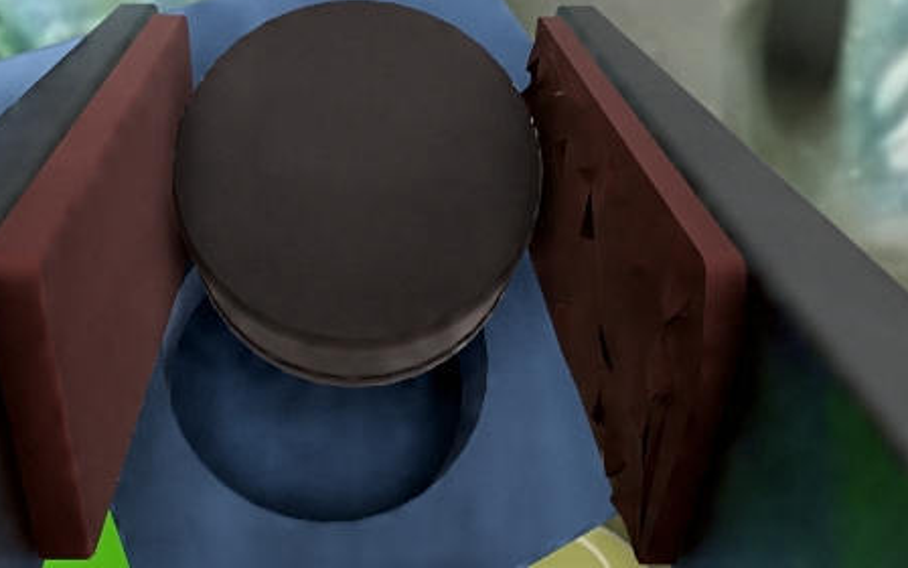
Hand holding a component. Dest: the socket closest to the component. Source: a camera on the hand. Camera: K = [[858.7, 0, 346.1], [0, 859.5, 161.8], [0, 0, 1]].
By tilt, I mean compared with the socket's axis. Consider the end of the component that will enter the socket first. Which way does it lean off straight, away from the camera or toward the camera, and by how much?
Away from the camera, 9°

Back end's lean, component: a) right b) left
b

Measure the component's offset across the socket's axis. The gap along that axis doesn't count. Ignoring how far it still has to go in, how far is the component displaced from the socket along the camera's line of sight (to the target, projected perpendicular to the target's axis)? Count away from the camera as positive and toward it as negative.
+11.4 mm

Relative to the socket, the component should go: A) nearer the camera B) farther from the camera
A
